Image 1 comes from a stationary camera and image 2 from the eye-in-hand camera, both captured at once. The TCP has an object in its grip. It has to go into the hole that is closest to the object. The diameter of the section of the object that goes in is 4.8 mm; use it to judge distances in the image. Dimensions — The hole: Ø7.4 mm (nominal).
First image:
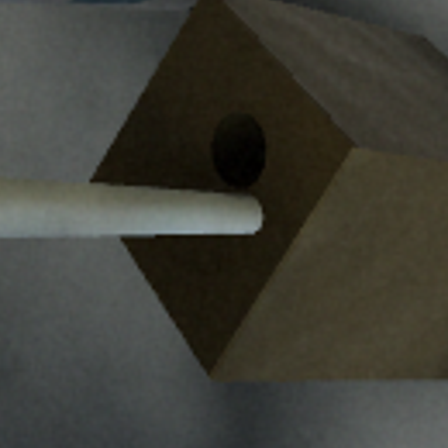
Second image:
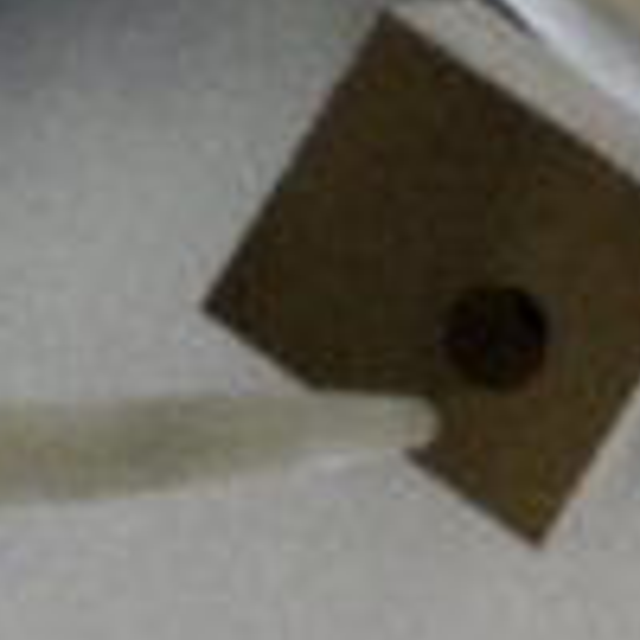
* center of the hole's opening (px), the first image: [238, 149]
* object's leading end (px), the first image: [253, 214]
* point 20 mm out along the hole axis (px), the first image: [99, 129]
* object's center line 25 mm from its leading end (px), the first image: [47, 207]
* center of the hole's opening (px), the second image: [496, 337]
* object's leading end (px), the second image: [415, 421]
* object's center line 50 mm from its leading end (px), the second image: [226, 438]
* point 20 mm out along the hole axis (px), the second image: [452, 366]
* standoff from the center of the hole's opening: 3 mm
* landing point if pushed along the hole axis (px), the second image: [423, 416]
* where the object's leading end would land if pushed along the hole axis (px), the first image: [275, 216]
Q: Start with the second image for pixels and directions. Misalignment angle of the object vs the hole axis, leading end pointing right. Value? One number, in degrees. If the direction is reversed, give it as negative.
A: 3
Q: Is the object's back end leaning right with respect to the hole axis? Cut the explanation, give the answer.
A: no
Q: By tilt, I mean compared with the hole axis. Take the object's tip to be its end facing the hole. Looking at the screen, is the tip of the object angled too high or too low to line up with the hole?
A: Too low
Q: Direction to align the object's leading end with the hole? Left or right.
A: right
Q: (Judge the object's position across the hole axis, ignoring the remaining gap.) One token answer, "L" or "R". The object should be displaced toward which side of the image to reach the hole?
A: R
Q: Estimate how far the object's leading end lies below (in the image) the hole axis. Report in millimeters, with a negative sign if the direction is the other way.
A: 5
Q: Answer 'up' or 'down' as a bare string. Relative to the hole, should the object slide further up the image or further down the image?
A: up
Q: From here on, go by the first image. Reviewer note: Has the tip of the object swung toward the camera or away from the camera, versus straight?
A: The tip has swung 5° toward the camera.
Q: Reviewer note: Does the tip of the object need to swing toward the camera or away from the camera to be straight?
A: The tip needs to swing 5° away from the camera.
